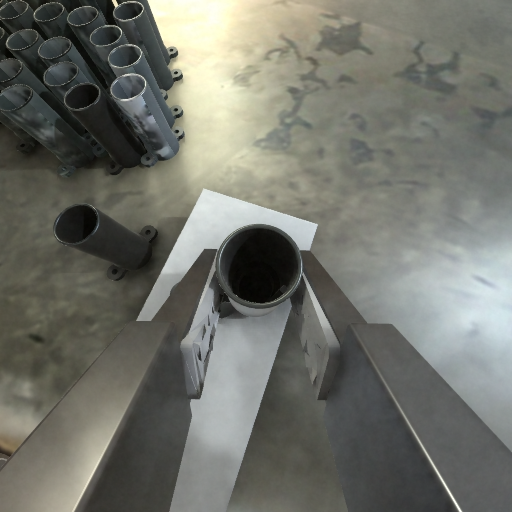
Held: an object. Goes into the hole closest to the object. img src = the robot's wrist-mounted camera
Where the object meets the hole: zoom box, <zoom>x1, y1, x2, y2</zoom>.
<zoom>160, 170, 420, 430</zoom>
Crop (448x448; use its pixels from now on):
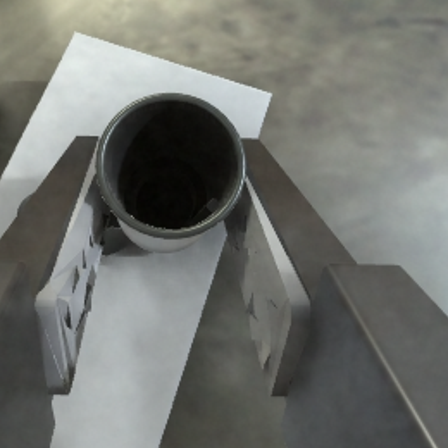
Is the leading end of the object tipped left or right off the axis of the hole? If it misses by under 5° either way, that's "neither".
neither
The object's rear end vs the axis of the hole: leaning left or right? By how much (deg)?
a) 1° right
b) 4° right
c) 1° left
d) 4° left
b
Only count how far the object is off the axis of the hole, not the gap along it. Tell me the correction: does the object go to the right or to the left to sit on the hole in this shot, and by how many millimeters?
To the left, 17.8 millimeters
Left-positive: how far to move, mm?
17.8 mm
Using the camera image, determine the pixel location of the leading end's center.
(164, 205)
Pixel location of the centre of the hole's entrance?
(99, 206)
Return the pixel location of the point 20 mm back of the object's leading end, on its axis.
(166, 192)
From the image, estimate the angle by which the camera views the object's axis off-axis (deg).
8
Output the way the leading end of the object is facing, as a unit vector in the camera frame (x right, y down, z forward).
[-0.03, 0.29, 0.96]
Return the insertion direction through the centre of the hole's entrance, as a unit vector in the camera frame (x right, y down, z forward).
[0.04, 0.29, 0.96]
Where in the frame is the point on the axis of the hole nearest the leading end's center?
(95, 205)
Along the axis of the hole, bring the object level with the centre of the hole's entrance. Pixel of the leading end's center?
(164, 207)
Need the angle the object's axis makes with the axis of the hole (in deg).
4
